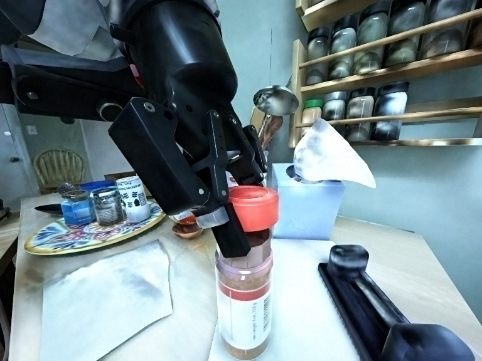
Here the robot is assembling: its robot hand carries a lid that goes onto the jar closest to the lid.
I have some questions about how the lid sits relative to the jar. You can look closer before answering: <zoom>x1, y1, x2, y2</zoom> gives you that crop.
<zoom>180, 170, 290, 280</zoom>
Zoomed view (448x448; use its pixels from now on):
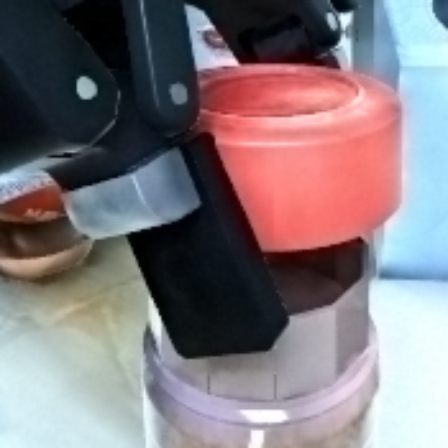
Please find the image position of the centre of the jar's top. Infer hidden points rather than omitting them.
[259, 252]
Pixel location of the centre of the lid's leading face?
[269, 182]
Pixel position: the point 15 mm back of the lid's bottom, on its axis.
[269, 116]
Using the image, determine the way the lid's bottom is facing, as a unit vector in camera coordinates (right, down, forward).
[0.01, 0.98, 0.22]
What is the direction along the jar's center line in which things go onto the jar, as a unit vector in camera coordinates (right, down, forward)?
[0.02, 0.97, 0.23]
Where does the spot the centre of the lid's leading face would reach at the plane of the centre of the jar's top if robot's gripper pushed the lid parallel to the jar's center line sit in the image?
[270, 252]
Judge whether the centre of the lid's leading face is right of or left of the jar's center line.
right
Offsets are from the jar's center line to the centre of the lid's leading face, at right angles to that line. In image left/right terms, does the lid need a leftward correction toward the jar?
Yes
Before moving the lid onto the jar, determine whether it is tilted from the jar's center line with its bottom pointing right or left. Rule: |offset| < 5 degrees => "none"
none
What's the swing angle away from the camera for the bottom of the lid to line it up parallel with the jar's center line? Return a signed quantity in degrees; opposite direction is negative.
+1
